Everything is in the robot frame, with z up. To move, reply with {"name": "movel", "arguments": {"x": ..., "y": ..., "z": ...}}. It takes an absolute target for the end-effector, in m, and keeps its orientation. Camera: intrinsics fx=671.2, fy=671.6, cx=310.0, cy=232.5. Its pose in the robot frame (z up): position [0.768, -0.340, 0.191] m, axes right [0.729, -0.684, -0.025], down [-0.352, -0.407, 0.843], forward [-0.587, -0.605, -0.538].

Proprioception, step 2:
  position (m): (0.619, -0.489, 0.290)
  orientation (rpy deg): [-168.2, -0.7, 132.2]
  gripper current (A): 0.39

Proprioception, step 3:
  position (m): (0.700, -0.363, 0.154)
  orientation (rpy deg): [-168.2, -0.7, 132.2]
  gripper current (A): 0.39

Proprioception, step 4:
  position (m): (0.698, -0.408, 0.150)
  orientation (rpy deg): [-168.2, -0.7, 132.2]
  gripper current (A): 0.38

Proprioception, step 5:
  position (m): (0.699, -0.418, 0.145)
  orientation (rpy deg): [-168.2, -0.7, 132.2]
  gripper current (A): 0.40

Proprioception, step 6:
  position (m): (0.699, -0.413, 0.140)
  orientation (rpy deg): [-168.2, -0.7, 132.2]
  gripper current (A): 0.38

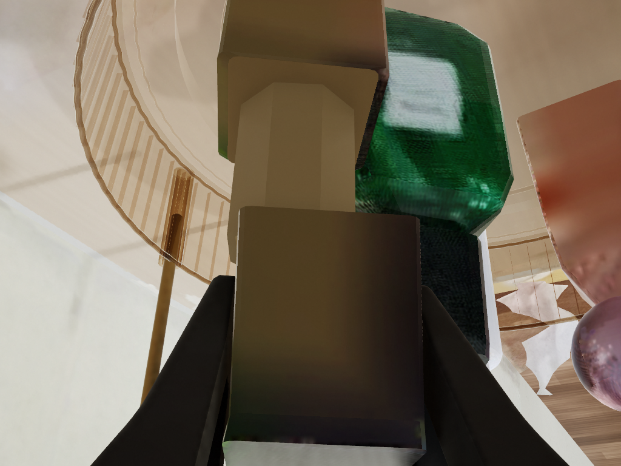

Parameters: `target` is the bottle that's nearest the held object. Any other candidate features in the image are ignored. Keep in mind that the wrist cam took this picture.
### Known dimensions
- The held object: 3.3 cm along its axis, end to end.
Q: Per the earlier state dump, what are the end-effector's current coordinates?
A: (0.699, -0.413, 0.140)
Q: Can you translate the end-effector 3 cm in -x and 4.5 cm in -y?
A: {"name": "movel", "arguments": {"x": 0.669, "y": -0.458, "z": 0.140}}
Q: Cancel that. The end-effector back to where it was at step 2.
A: {"name": "movel", "arguments": {"x": 0.619, "y": -0.489, "z": 0.290}}
